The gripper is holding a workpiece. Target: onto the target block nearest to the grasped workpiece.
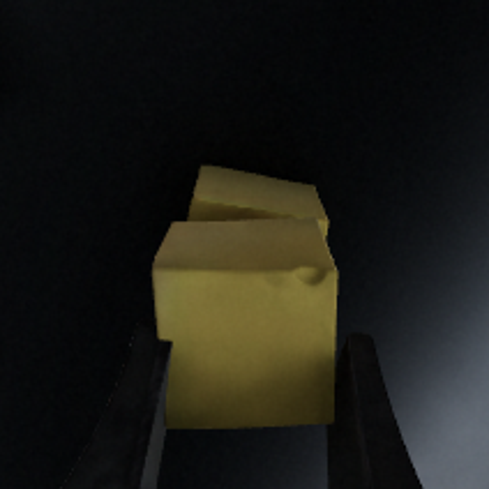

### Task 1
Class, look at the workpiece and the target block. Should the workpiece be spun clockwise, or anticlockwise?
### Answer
clockwise

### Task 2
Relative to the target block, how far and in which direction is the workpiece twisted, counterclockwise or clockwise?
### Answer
It's twisted 14° counterclockwise.

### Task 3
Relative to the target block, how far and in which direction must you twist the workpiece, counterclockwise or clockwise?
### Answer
Twist it 14° clockwise.

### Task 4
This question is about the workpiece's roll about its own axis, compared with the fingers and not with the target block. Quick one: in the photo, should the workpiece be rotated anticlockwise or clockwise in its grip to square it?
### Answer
It should be rotated clockwise in its grip.

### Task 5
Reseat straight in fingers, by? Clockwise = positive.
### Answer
+7°
